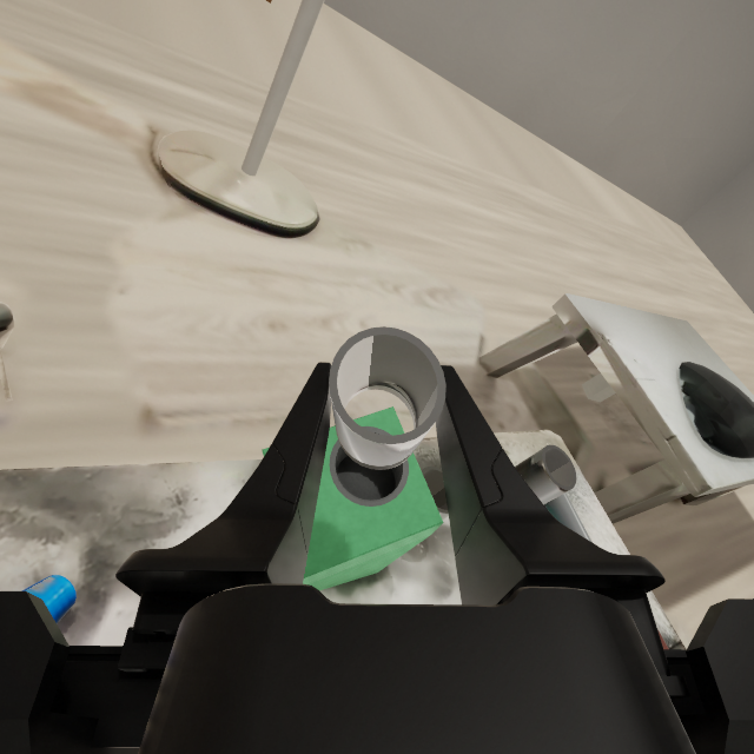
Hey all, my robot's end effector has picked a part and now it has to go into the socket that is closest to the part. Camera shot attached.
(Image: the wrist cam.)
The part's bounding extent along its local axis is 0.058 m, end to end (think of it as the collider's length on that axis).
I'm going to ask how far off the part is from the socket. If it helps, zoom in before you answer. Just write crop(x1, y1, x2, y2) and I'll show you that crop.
crop(200, 210, 560, 570)
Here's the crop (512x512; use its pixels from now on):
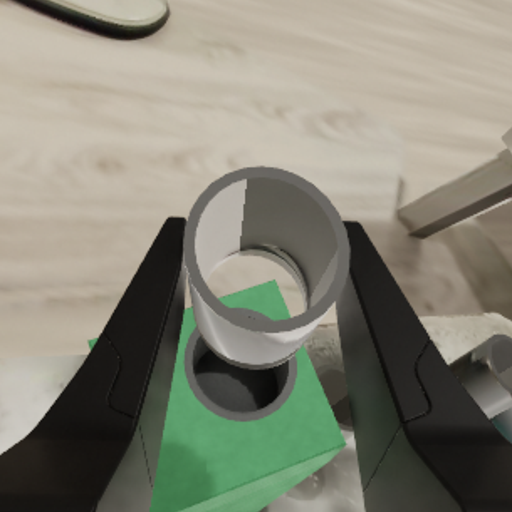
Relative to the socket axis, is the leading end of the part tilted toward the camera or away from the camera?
Away
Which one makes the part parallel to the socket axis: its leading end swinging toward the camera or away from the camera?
Toward
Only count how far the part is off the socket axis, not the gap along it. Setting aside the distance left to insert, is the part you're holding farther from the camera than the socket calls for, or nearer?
Nearer
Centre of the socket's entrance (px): (240, 362)
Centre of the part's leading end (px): (252, 307)
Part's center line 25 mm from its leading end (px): (257, 285)
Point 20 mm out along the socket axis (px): (244, 346)
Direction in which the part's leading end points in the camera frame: [-0.05, 0.30, 0.95]
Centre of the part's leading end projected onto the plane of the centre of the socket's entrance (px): (232, 389)
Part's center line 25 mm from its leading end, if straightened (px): (261, 269)
